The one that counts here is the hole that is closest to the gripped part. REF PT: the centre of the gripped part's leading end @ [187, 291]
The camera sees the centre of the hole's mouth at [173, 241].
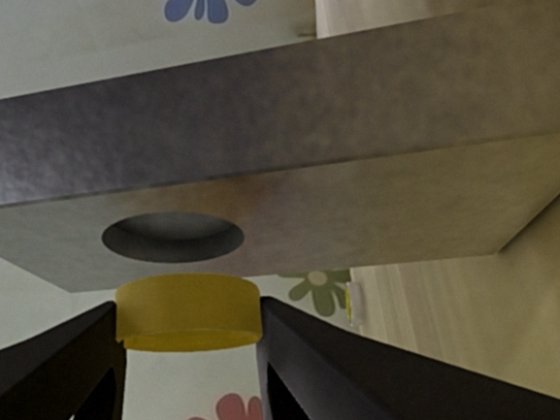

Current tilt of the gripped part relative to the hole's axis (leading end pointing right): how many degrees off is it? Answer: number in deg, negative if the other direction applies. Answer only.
-0.8
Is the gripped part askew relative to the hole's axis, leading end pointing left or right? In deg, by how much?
left, 0.8°
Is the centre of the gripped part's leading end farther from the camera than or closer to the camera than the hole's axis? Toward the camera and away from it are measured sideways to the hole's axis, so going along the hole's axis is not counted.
closer
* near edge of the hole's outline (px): [172, 211]
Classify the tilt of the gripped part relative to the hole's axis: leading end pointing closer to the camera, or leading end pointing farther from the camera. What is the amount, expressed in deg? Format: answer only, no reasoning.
closer, 0.3°
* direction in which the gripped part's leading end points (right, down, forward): [-0.04, -0.96, 0.29]
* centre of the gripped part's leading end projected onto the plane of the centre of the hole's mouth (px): [186, 237]
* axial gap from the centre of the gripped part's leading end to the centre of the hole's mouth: 1.2 cm
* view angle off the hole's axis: 69.0°
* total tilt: 0.8°
